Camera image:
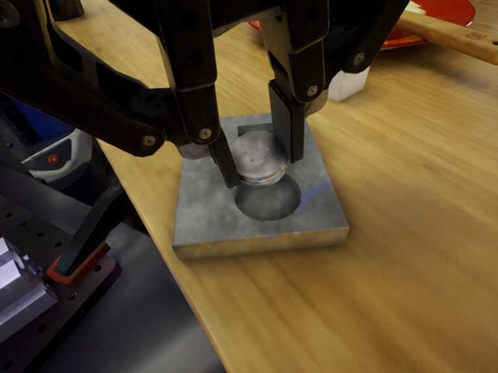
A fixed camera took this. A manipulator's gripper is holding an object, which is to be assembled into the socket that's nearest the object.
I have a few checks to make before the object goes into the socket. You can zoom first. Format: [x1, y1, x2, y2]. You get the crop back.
[170, 120, 320, 270]
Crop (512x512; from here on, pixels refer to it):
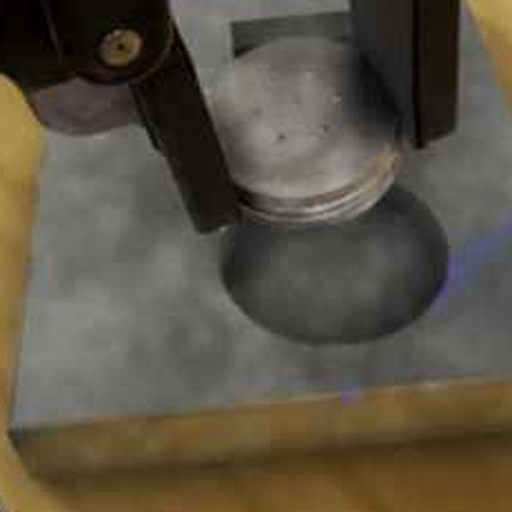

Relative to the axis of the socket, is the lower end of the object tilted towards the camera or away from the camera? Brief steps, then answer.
Lower end at [303, 147]
10 mm back along its center line: [296, 108]
If it were straight, that would be at [300, 96]
The difference has a component of 9.5 px towards the camera
At about 4.38 px/mm, that's 9.5 / 4.38 = 2.2 mm
Its tail end leans asin(2.2 / 10) = 13° that way, so its lower end points away from the camera
Answer: Away

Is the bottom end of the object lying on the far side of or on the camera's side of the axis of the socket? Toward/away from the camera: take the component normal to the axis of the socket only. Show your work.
Lower end at [303, 147], socket at [332, 250]
Gap along the axis ≈ 12.2 mm
Pushed straight in, it lands at [305, 202]
Its miss has a component of 49.4 px away from the camera
Scale that way ≈ 4.56 px/mm
Offset = 49.4 / 4.56 = 10.8 mm
Answer: Far side

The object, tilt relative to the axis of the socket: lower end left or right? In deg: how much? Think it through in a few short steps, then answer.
Lower end at [303, 147]
10 mm back along its center line: [296, 108]
If it were straight, that would be at [300, 96]
The difference has a component of 5.0 px left
At about 6.84 px/mm, that's 5.0 / 6.84 = 0.7 mm
Its tail end leans asin(0.7 / 10) = 4° that way, so its lower end points right
Answer: 4 degrees right

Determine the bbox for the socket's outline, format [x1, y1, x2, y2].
[218, 170, 448, 344]

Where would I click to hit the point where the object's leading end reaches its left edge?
[205, 154]

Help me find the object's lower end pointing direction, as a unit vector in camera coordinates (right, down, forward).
[0.13, 0.50, 0.86]

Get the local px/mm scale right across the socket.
6.4

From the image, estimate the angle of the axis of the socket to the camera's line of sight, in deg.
41
